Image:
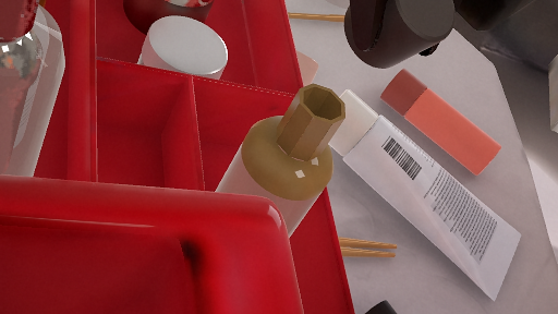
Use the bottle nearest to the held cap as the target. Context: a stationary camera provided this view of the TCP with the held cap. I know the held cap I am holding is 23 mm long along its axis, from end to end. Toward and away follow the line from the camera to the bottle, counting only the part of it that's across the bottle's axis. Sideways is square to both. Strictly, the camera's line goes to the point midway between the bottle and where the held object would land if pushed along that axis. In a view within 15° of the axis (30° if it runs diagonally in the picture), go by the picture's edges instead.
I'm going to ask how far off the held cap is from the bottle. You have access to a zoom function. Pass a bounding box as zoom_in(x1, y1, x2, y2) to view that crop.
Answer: zoom_in(260, 0, 500, 240)
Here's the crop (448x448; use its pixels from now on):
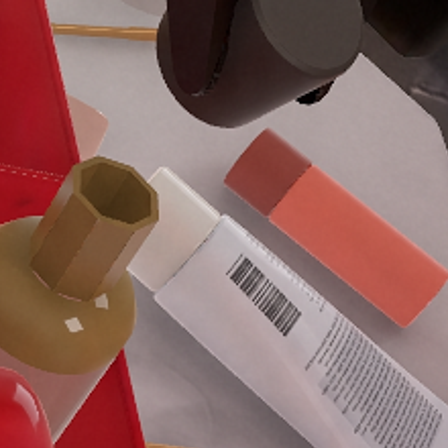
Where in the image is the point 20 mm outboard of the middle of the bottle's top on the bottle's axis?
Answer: x=167, y=111
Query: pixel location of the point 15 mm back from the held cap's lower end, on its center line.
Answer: x=273, y=26
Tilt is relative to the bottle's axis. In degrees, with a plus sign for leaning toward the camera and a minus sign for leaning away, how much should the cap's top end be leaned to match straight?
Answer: -16°
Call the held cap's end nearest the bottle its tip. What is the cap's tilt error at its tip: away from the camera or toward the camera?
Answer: The tip is off by 16° away from the camera.
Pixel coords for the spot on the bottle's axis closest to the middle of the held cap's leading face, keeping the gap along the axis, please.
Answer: x=214, y=37
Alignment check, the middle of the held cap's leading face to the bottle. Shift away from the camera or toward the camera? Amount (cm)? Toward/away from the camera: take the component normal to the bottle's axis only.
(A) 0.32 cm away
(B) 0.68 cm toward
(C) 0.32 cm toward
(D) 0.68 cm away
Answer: D
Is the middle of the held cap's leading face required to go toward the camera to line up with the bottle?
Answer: No
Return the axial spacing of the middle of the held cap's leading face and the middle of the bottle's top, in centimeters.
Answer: 3.67
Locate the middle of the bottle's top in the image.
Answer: x=116, y=192
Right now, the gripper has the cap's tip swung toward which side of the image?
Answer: Left
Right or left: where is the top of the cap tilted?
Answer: right
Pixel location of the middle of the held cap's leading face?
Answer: x=210, y=63
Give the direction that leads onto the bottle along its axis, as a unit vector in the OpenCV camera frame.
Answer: [-0.38, 0.62, 0.68]
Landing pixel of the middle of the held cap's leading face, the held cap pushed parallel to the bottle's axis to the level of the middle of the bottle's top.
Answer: x=111, y=218
